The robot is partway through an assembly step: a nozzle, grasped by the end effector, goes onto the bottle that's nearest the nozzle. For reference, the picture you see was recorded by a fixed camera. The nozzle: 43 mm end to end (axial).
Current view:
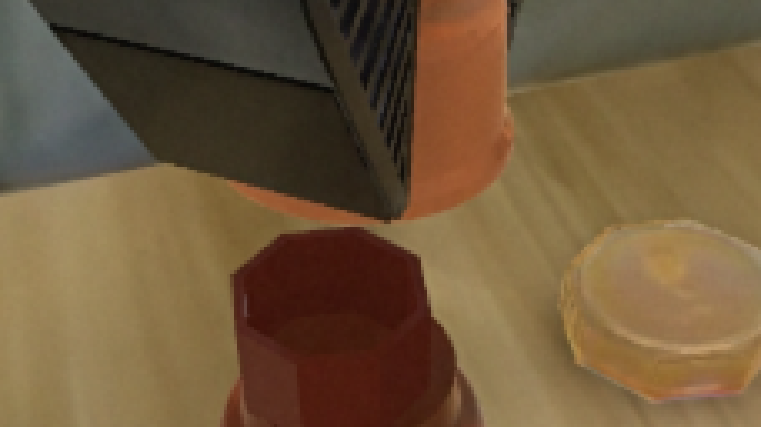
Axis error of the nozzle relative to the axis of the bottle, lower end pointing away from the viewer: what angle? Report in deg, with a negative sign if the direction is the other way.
-6
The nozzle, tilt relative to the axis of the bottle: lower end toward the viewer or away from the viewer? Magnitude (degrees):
6 degrees toward
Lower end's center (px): (359,141)
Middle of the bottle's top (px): (328,291)
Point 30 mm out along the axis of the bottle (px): (316,80)
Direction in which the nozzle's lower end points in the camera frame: [0.03, 0.75, 0.66]
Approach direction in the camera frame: [0.08, 0.69, 0.72]
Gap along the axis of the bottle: 22.1 mm
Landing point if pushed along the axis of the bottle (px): (363,291)
